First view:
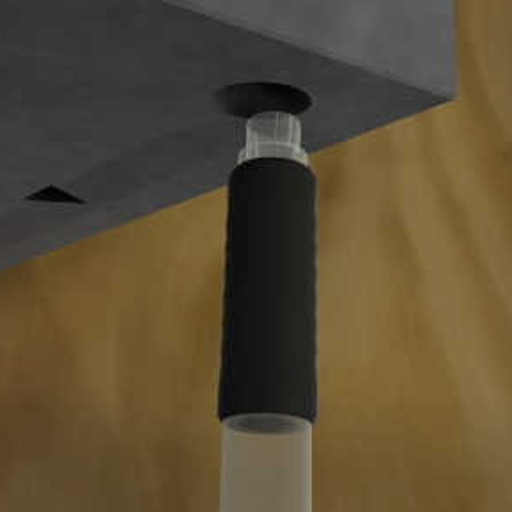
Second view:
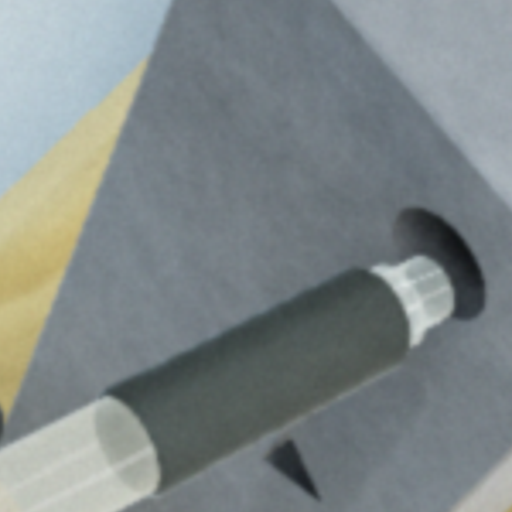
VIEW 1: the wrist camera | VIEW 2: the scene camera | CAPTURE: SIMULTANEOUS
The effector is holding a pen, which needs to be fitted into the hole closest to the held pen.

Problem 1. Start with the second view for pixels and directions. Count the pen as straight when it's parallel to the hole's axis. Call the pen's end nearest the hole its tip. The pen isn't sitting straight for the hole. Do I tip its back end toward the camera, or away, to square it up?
Away
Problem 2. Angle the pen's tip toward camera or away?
toward
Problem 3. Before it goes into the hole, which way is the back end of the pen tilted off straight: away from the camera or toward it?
The back end is tilted 6° toward the camera.
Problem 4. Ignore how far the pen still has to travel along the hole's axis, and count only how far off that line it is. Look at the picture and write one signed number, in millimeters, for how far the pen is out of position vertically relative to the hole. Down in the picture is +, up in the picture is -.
+1.4 mm
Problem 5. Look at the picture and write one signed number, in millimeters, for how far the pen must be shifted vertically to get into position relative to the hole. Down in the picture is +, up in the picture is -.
-1.4 mm
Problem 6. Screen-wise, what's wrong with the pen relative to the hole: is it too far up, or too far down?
It's too far down on the screen.
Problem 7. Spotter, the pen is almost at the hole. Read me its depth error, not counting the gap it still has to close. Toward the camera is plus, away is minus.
+1.0 mm
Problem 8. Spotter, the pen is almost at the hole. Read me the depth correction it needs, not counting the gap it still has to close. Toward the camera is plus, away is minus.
-1.0 mm
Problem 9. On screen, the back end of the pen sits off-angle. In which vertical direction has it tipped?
Up
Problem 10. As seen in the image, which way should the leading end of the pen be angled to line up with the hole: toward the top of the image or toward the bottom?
top
